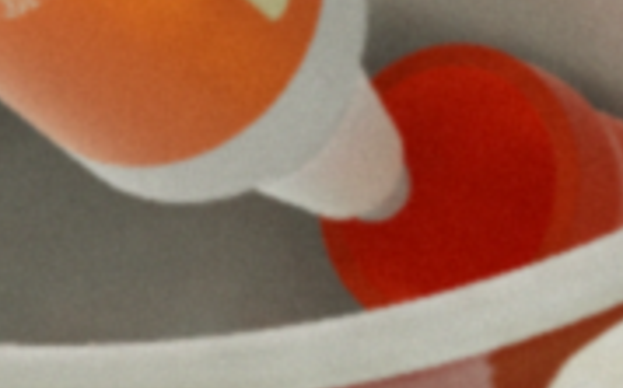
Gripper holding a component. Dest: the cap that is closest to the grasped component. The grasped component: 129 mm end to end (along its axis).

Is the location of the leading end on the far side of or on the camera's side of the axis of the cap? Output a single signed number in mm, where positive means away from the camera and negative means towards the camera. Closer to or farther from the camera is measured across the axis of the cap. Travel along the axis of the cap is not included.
+2.9

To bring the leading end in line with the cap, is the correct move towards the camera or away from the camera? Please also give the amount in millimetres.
2.9 mm towards

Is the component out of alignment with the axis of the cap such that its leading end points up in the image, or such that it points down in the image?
down

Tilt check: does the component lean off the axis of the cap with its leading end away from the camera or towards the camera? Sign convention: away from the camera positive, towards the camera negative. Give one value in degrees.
+6

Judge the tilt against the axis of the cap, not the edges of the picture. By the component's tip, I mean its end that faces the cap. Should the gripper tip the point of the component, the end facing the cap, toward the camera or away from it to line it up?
Toward the camera

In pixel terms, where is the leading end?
x=382, y=192

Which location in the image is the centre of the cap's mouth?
x=446, y=188

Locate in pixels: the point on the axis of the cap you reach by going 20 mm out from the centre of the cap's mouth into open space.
x=245, y=132

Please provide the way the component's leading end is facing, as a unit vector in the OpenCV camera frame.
[0.42, 0.30, 0.86]

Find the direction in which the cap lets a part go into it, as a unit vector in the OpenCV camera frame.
[0.57, 0.14, 0.81]

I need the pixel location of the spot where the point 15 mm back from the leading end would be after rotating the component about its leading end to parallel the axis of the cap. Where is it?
x=231, y=151

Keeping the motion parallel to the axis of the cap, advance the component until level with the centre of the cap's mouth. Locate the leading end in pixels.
x=394, y=195

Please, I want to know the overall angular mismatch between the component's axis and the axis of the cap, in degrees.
13
